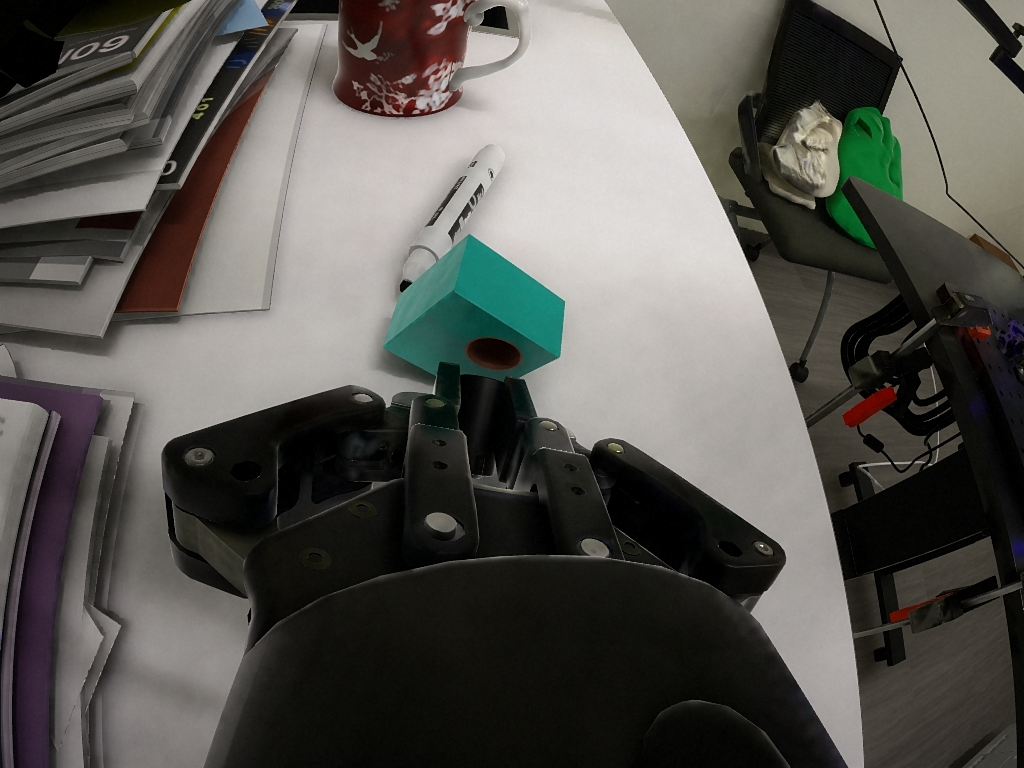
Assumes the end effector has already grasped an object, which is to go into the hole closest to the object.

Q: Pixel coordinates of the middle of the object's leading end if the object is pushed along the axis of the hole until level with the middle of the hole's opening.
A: (486,360)
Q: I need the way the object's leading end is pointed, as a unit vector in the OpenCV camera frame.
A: [0.18, -0.97, 0.14]
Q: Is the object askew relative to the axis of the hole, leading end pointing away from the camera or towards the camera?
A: Towards
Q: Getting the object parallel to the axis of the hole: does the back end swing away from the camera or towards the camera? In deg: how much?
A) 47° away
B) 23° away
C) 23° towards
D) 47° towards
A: C
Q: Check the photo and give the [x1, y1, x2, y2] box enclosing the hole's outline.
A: [466, 338, 520, 369]
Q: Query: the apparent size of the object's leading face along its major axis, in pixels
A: 48
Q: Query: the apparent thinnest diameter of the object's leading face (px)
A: 6
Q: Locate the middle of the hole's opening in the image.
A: (493,354)
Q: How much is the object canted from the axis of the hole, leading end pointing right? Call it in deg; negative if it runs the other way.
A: 0
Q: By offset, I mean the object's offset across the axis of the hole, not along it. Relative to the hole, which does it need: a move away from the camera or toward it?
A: toward
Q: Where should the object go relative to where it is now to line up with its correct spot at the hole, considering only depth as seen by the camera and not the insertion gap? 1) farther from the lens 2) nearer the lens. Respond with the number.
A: 2
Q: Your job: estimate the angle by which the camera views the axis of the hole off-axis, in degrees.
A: 56
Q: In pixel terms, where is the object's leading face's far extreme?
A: (483,382)
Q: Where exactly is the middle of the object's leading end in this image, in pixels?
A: (483,379)
